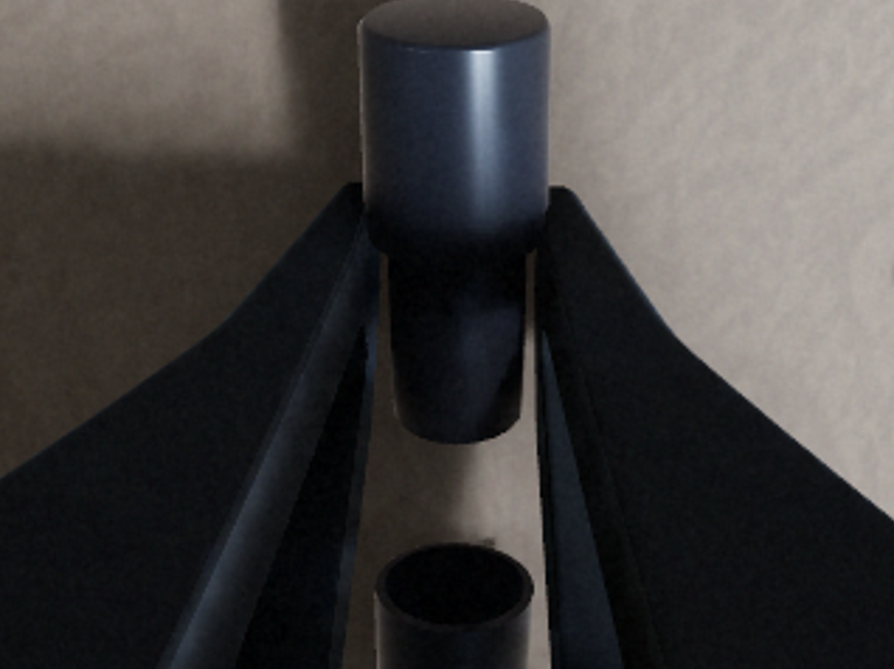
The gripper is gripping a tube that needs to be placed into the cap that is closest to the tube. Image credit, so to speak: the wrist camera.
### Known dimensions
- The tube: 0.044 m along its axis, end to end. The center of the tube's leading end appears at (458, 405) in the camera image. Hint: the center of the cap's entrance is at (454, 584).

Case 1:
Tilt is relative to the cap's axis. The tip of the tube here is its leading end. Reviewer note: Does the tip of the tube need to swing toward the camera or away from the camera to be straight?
The tip needs to swing 9° toward the camera.

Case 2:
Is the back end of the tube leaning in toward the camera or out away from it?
toward

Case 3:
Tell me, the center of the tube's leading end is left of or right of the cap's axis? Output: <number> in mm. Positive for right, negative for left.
0

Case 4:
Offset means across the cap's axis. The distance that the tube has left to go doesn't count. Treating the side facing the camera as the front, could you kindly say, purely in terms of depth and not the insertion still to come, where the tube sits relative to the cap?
Behind it

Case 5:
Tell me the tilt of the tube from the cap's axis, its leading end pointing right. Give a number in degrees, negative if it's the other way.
1

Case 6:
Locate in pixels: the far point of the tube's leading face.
(458, 369)

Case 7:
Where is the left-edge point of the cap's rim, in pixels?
(384, 581)

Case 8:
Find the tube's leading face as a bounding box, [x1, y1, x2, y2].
[393, 369, 523, 444]

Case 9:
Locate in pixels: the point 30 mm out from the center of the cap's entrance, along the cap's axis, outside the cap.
(459, 359)

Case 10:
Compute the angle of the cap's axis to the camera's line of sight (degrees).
52°

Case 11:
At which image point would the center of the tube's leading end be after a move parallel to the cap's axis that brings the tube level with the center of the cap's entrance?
(454, 574)

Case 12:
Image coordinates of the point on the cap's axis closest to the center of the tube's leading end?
(458, 413)

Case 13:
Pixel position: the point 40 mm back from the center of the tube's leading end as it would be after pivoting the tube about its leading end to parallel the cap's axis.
(465, 39)
